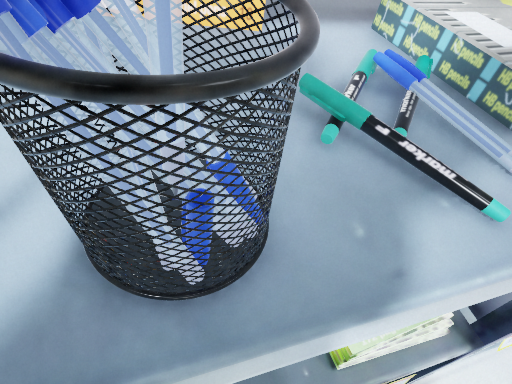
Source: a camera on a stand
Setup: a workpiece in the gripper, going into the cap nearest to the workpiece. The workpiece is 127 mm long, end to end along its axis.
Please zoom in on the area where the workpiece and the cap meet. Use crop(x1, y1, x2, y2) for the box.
crop(100, 170, 220, 290)
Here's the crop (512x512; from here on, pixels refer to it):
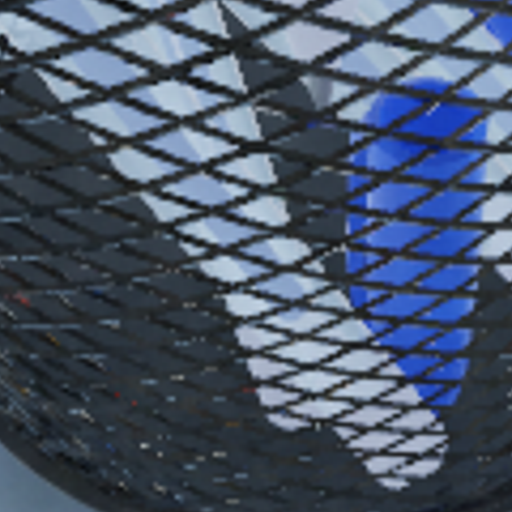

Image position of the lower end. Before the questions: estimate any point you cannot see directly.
(323, 114)

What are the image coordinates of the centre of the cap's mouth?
(428, 118)

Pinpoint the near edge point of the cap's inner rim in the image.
(430, 155)

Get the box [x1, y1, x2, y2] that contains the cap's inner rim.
[380, 83, 477, 154]

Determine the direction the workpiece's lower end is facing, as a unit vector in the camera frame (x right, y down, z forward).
[-0.13, 0.68, 0.72]

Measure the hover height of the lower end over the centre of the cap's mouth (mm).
1.2 mm

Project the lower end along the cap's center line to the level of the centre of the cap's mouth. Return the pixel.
(324, 124)

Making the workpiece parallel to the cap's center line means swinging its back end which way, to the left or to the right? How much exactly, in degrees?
Hard to tell from this view: probably between 23° left and 7° right. I'd look again from closer, or from another side.

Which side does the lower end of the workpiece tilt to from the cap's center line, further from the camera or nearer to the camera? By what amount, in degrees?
Unclear from this view: probably between 24° nearer and 5° further. A closer look or another angle would help.

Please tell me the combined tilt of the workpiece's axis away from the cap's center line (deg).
1°
